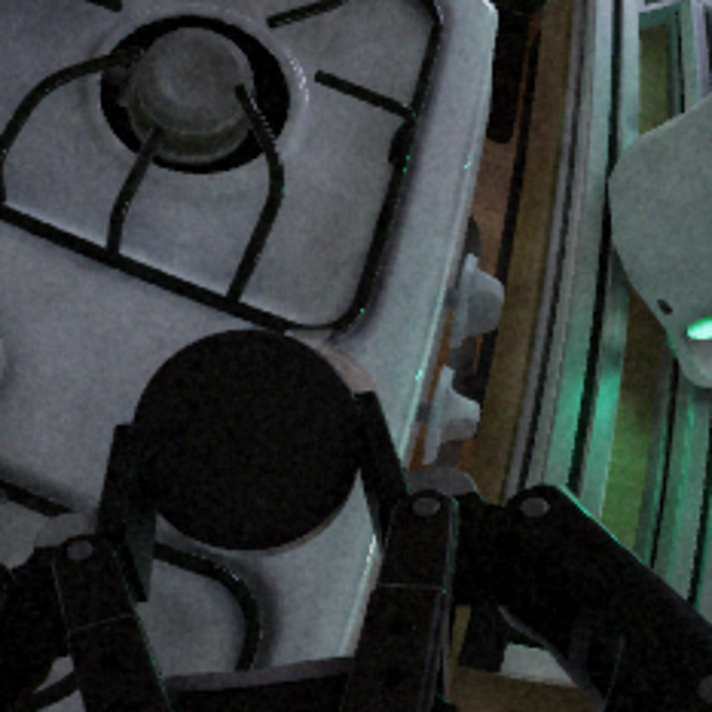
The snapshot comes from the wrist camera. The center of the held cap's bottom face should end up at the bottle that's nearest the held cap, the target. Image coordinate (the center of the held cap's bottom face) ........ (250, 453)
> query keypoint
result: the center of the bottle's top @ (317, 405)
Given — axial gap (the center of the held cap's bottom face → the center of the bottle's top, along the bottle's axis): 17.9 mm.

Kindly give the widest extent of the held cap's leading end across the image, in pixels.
215

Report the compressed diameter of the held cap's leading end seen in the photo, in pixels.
204

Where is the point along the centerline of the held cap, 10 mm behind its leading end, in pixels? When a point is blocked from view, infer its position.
(247, 443)

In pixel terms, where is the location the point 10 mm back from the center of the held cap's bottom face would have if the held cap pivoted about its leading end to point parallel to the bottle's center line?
(258, 446)

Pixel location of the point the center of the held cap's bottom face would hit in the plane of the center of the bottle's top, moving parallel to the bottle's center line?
(239, 463)

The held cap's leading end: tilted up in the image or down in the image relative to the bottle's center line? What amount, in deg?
3° down

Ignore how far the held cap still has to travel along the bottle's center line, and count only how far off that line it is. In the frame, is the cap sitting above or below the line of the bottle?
Below

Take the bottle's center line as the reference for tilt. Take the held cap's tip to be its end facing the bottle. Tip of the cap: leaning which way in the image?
Right

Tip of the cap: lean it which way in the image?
Left
